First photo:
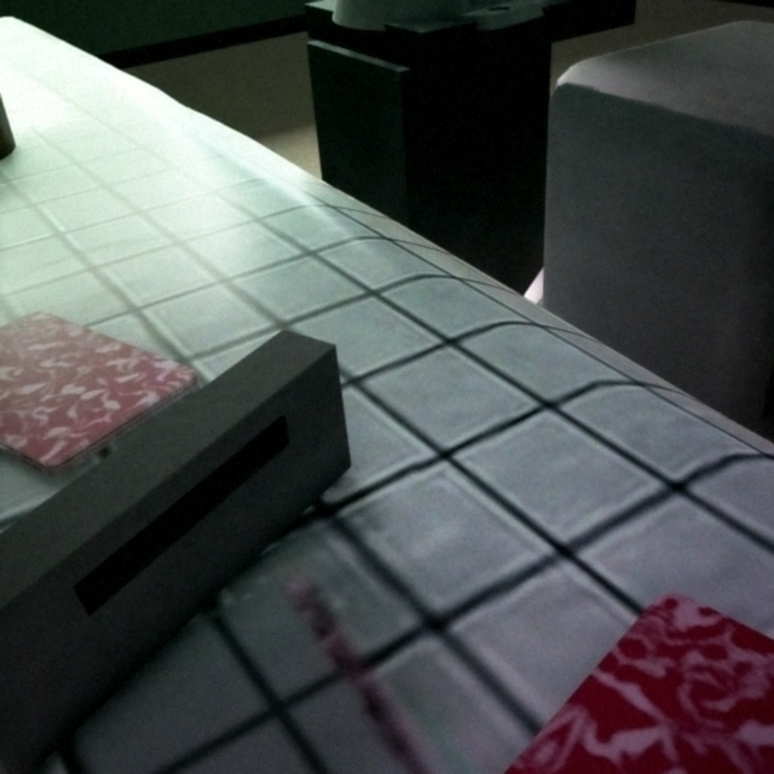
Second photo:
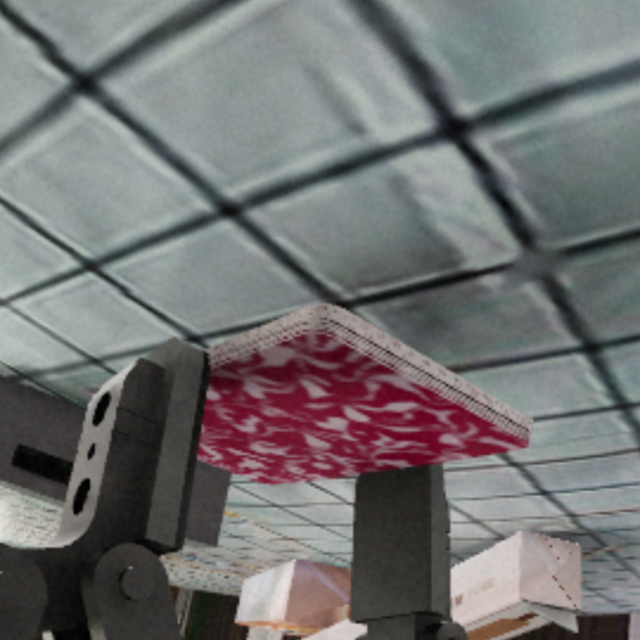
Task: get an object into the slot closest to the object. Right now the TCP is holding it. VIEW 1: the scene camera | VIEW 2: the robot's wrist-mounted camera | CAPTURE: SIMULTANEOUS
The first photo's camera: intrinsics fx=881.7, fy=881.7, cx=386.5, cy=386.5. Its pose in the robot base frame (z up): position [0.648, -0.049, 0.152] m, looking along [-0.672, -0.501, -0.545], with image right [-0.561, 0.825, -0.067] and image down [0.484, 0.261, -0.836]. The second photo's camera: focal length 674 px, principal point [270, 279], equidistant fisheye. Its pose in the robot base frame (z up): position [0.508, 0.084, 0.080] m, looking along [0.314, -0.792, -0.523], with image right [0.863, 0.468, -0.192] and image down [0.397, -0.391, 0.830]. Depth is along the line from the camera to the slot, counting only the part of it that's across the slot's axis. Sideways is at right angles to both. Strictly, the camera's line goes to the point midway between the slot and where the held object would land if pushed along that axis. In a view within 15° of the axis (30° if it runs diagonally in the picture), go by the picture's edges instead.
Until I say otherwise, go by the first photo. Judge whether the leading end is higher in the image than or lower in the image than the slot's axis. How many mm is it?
Lower, 2.6 mm
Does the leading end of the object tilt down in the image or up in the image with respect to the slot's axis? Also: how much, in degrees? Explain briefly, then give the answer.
Leading end at [575, 698]
10 mm back along its center line: [630, 732]
If it were straight, that would be at [634, 726]
The difference has a component of 7.8 px down in the image
At about 6.63 px/mm, that's 7.8 / 6.63 = 1.2 mm
Its rear end leans asin(1.2 / 10) = 7° that way, so its leading end points up in the image
Answer: Up, 7°
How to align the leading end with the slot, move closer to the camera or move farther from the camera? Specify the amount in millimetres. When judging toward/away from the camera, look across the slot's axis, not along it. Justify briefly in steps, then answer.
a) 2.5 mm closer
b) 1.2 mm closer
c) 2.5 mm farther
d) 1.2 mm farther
The first photo: leading end at [575, 698], slot at [195, 506]
The second photo: leading end at [181, 444], slot at [91, 481]
Let g be the gap along the axis, d the offset away from the first photo's camera, and s the offset downward in the first photo
s ≈ 2.6 mm
In the first photo it looks 68.3 mm out along the axis: 0.78 g + 0.63 d - 0.01 s = 68.3
In the second photo it looks 2.9 mm across the axis (down is positive): -0.99 d + 0.17 s = 2.9
Solving: g = 89.6 mm, d = -2.5 mm
Answer: c
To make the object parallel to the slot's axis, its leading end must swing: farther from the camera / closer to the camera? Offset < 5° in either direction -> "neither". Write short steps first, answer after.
If it were straight, the object would be seen about 78° from end-on
It's seen about 71° from end-on
Its rear end leans 78 - 71 = 7° closer to the camera, so its leading end points farther from the camera
Answer: Closer
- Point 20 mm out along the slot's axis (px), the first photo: [265, 538]
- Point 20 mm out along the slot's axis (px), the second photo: [104, 474]
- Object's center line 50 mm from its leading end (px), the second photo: [302, 419]
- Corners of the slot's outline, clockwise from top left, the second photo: [17, 442], [169, 494], [164, 515], [10, 465]
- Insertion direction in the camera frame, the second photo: [-0.47, 0.39, 0.79]
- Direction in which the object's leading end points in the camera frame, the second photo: [-0.60, 0.30, 0.74]
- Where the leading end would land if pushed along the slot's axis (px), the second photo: [99, 485]
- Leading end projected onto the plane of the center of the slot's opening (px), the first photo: [182, 514]
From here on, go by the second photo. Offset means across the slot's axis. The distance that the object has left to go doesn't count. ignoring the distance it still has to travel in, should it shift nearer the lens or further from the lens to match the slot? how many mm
nearer the lens, 2.2 mm
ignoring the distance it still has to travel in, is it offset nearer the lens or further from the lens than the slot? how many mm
further from the lens, 2.2 mm
